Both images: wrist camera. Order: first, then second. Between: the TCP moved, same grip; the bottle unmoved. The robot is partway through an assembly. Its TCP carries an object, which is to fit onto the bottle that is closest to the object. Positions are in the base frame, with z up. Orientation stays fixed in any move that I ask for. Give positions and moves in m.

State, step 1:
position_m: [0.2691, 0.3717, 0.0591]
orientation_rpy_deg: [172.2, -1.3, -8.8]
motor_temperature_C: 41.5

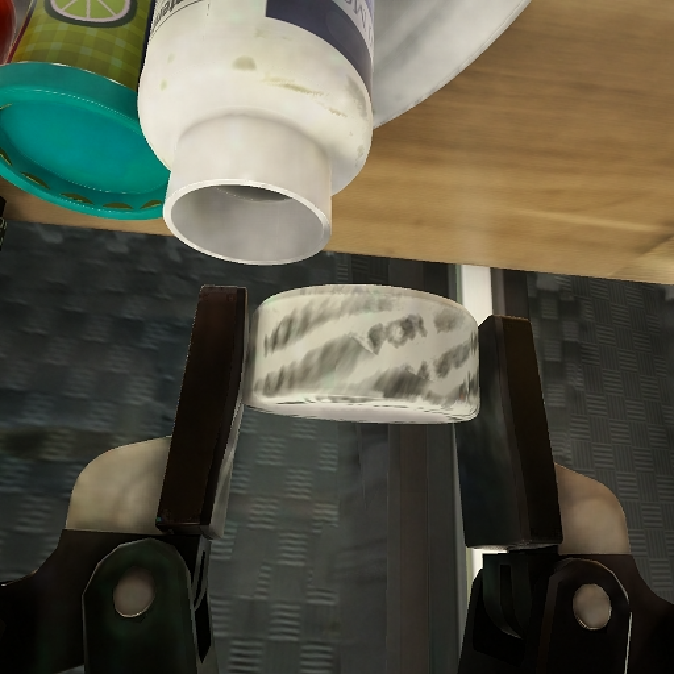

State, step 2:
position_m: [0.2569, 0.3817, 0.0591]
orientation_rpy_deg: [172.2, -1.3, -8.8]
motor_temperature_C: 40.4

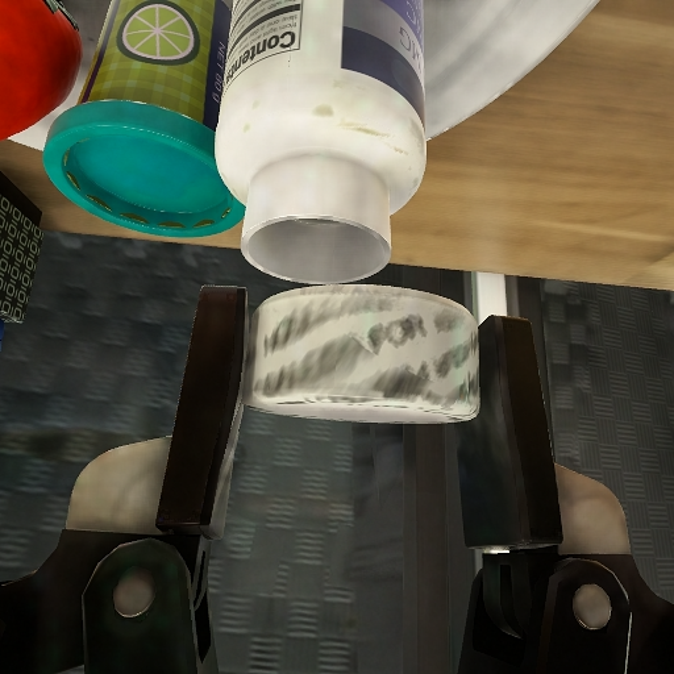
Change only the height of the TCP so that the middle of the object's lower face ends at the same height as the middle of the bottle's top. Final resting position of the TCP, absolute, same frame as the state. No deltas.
[0.2569, 0.3817, 0.0420]
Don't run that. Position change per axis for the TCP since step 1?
[-0.0122, 0.0100, 0.0000]
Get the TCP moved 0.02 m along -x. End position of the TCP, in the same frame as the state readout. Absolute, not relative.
[0.2369, 0.3817, 0.0591]
